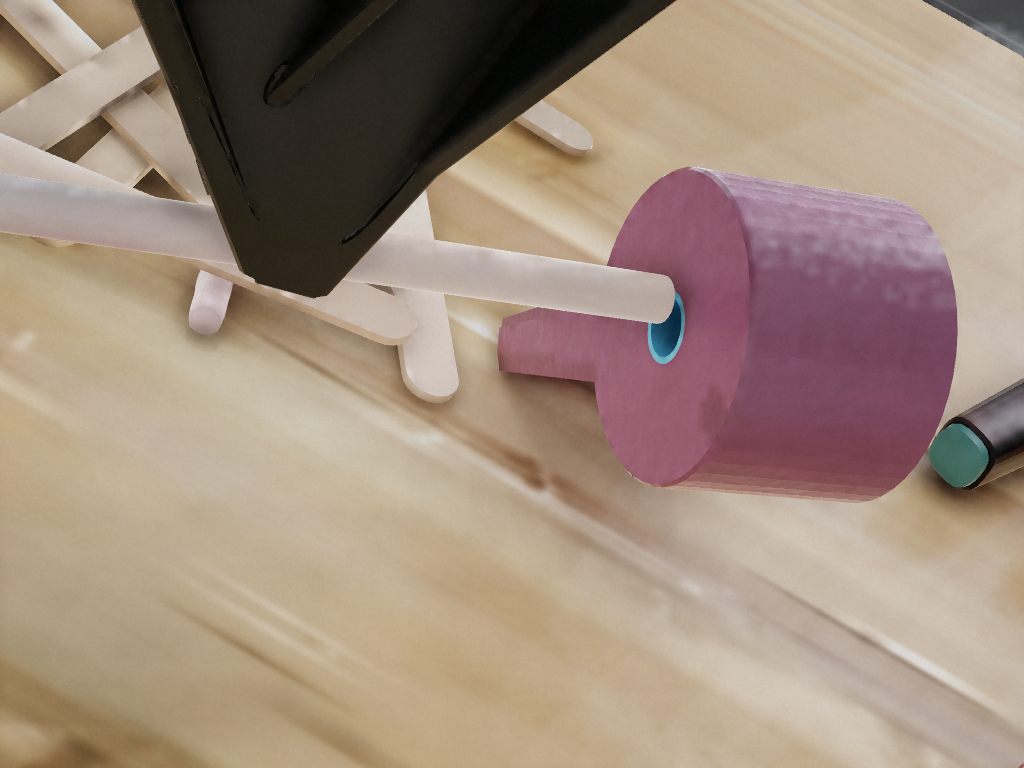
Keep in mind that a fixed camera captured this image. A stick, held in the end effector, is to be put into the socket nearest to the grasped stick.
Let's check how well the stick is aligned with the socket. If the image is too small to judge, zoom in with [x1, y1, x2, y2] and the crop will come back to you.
[470, 170, 780, 480]
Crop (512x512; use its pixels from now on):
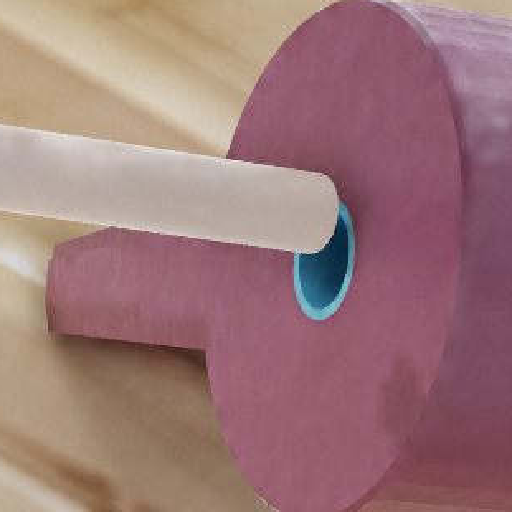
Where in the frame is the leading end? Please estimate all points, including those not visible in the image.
(319, 214)
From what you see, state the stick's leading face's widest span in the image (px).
81 px
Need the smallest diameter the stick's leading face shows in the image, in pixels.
41 px
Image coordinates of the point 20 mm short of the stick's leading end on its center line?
(114, 184)
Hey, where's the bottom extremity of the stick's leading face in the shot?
(313, 254)
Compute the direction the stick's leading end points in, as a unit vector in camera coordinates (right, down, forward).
[0.89, 0.11, 0.44]
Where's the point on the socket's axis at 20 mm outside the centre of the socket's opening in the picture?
(118, 234)
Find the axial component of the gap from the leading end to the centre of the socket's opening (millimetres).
2.9 mm
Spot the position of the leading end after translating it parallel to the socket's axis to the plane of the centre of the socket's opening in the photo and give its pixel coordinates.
(347, 217)
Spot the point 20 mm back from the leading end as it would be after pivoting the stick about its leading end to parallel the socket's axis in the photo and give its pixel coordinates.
(110, 187)
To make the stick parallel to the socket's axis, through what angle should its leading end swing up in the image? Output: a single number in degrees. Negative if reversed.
+1
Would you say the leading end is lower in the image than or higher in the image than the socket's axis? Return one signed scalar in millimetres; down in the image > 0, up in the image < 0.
-3.8
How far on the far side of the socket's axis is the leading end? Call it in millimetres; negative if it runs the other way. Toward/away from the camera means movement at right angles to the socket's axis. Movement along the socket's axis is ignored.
-3.4
